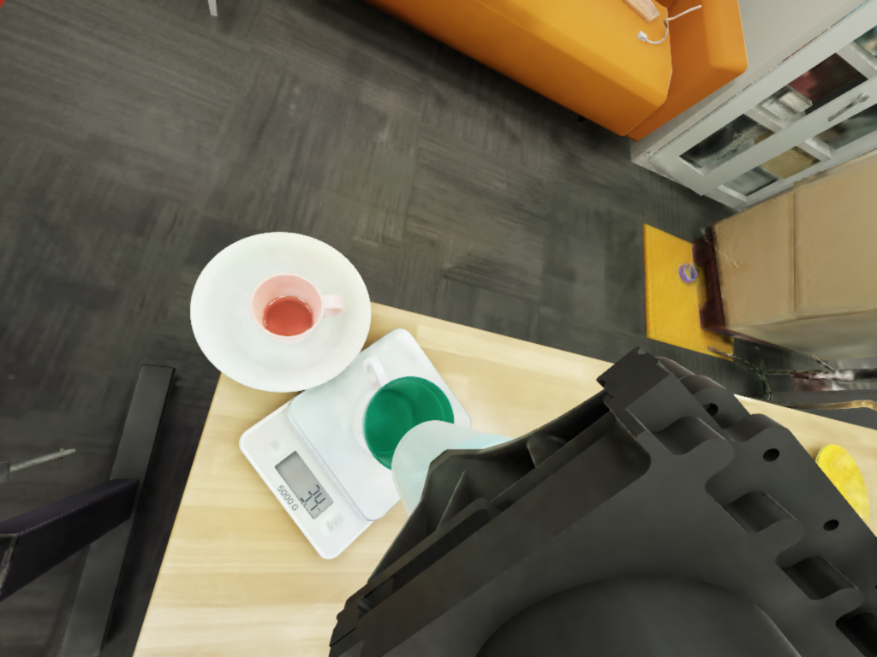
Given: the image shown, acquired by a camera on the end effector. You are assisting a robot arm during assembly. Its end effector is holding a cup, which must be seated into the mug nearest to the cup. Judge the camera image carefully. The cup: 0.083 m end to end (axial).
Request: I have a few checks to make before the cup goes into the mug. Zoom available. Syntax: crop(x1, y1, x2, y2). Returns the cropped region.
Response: crop(270, 310, 570, 610)
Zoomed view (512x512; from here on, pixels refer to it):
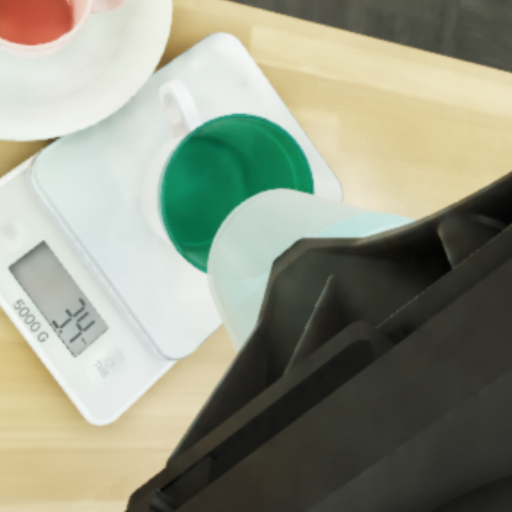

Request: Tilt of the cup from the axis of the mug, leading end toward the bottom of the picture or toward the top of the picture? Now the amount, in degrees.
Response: up, 11°

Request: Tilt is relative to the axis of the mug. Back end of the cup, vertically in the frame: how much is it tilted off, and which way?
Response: 11°, down

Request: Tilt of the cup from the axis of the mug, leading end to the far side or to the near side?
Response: near side

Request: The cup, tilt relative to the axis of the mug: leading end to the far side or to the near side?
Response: near side

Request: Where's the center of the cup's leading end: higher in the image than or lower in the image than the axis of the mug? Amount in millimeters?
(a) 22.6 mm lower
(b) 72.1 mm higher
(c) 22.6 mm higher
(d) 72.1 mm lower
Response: a

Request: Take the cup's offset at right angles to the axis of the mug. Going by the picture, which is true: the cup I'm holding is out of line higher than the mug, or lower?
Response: lower
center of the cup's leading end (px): (272, 257)
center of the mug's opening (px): (241, 194)
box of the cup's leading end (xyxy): [206, 188, 332, 328]
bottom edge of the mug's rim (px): (222, 275)
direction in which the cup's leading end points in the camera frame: [-0.44, 0.00, 0.90]
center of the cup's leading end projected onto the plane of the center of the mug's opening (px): (242, 246)
